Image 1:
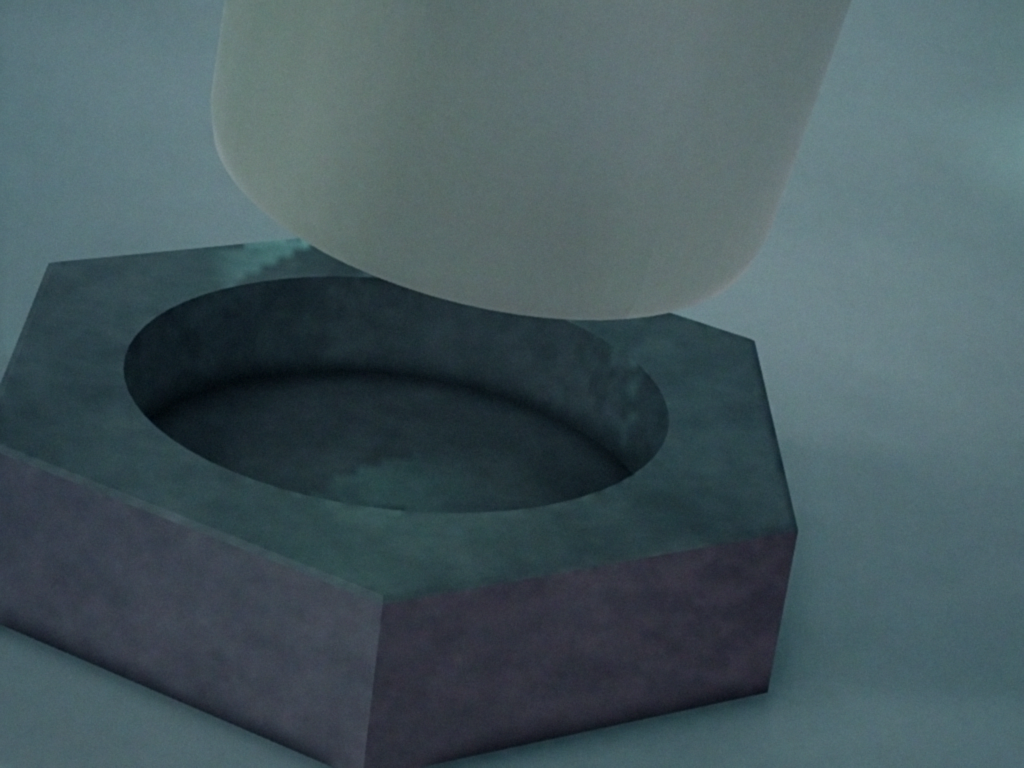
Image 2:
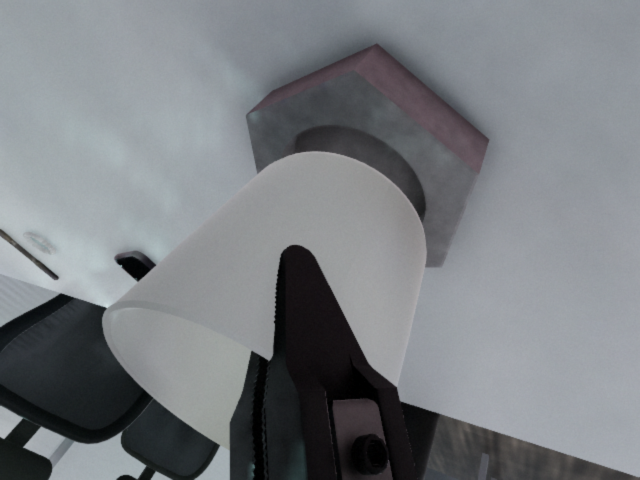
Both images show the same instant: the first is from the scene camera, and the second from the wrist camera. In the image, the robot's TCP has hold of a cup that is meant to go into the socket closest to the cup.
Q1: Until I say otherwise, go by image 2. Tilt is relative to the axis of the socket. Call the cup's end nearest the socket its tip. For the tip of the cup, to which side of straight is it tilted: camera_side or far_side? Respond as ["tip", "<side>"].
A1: ["tip", "far_side"]

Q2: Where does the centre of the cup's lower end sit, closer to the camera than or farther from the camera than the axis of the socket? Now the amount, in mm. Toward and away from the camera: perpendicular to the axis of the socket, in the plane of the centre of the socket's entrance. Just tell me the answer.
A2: 17.2 mm closer

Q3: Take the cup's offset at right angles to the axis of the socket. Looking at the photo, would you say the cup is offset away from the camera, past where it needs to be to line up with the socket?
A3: No
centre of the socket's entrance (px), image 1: (398, 384)
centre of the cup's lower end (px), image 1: (487, 179)
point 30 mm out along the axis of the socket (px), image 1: (421, 191)
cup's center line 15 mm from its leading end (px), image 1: (512, 79)
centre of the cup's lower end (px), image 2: (333, 233)
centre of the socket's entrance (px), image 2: (347, 195)
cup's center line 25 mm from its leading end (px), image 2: (309, 275)
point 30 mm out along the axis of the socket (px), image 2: (322, 236)
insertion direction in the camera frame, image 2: [0.43, -0.70, 0.57]
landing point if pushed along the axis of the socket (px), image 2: (366, 177)
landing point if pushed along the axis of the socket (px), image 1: (454, 436)
